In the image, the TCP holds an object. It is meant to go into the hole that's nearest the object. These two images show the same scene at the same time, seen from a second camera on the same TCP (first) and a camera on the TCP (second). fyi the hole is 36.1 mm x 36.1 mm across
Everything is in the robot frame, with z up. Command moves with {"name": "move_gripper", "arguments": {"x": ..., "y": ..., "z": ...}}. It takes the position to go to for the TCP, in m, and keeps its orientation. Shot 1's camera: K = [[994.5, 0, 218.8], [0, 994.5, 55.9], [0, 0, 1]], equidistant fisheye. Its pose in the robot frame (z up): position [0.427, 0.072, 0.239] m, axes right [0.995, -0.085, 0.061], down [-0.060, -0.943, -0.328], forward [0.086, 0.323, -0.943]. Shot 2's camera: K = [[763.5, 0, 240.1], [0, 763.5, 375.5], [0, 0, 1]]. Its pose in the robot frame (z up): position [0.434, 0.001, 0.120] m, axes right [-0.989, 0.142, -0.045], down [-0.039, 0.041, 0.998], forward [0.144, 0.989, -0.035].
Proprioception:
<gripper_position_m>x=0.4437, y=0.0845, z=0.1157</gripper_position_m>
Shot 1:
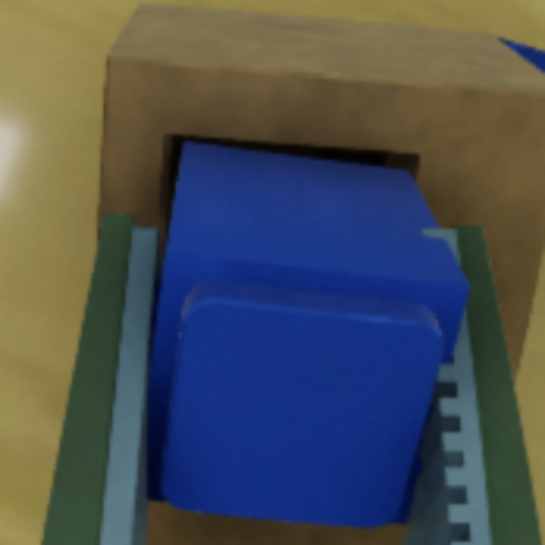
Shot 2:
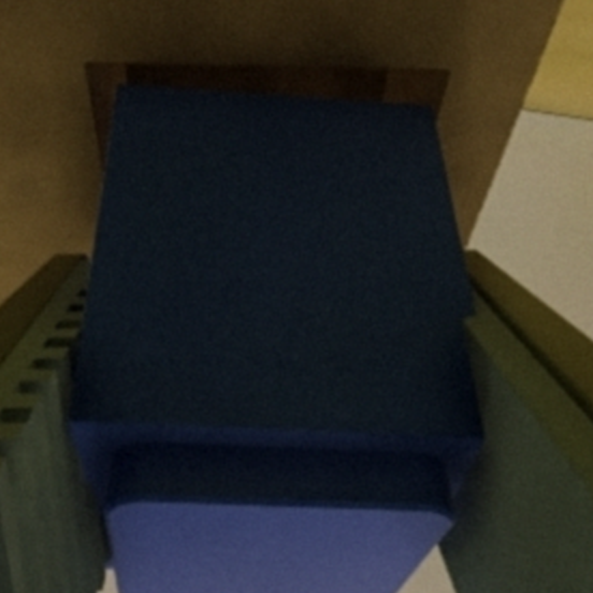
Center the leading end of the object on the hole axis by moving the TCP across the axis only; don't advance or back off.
{"name": "move_gripper", "arguments": {"x": 0.4437, "y": 0.0840, "z": 0.1154}}
